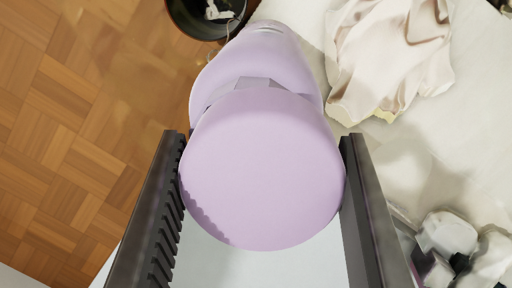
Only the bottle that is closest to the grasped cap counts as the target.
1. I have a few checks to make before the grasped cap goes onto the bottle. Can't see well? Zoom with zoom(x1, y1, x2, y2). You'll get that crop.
zoom(100, 0, 370, 270)
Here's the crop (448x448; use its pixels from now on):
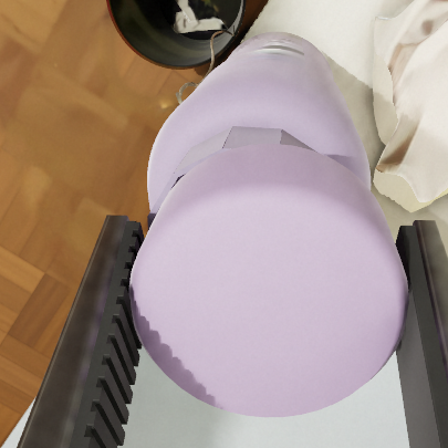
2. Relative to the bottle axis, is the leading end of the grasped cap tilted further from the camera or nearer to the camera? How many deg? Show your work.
If it were straight, the grasped cap would be seen about 25° from end-on
It's seen about 30° from end-on
Its tail end leans 30 - 25 = 5° further from the camera, so its leading end points nearer to the camera
So: nearer, 5 degrees
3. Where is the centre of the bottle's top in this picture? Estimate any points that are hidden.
(246, 247)
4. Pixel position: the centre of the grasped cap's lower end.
(270, 255)
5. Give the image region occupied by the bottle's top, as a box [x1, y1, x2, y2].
[147, 148, 348, 332]
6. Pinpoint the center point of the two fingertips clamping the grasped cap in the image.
(269, 236)
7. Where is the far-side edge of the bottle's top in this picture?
(235, 333)
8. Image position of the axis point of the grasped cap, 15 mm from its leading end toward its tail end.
(268, 289)
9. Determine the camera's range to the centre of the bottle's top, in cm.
13.5 cm
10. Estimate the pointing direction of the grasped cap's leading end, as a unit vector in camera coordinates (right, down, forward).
[0.05, -0.47, 0.88]
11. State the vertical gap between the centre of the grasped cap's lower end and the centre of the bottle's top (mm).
3.2 mm
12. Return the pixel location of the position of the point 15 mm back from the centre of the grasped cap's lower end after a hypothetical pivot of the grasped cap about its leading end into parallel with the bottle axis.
(267, 285)
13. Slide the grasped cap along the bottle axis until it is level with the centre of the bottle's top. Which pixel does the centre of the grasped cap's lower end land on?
(271, 249)
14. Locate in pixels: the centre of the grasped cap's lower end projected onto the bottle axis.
(245, 253)
